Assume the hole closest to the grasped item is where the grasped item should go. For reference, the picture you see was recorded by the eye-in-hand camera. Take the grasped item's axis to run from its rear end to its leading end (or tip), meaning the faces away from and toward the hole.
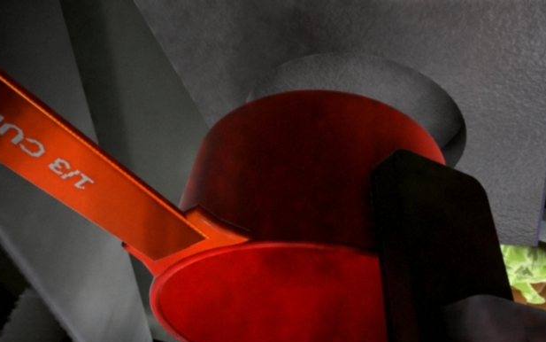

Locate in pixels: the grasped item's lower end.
x=318, y=177

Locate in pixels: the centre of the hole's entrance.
x=350, y=137

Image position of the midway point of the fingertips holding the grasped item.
x=309, y=217

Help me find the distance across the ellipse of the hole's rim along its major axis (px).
223

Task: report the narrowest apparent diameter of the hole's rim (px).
142

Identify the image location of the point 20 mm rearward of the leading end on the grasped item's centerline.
x=313, y=246

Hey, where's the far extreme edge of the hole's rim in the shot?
x=337, y=194

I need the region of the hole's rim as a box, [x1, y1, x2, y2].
[245, 53, 466, 197]

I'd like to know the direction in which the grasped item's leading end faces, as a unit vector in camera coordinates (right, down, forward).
[0.11, -0.77, 0.63]

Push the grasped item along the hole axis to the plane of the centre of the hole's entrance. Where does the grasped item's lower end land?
x=333, y=105

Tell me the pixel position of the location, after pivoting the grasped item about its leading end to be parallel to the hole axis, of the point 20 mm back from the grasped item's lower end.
x=303, y=248

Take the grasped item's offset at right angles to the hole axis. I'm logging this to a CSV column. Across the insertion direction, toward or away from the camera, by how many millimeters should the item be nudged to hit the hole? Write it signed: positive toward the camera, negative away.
-12.2

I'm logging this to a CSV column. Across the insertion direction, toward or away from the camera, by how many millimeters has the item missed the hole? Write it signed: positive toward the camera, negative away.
12.2

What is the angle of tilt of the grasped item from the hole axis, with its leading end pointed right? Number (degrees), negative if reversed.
-6

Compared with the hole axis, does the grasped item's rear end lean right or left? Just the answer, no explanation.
right

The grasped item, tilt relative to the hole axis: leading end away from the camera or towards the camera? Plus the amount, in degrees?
5° away

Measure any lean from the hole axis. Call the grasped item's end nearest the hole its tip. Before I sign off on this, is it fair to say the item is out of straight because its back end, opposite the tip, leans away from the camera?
No

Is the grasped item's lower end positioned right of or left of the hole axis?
left

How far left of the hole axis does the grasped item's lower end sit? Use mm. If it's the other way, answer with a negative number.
6.3

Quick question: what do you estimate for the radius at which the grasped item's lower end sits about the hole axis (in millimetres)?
13.7
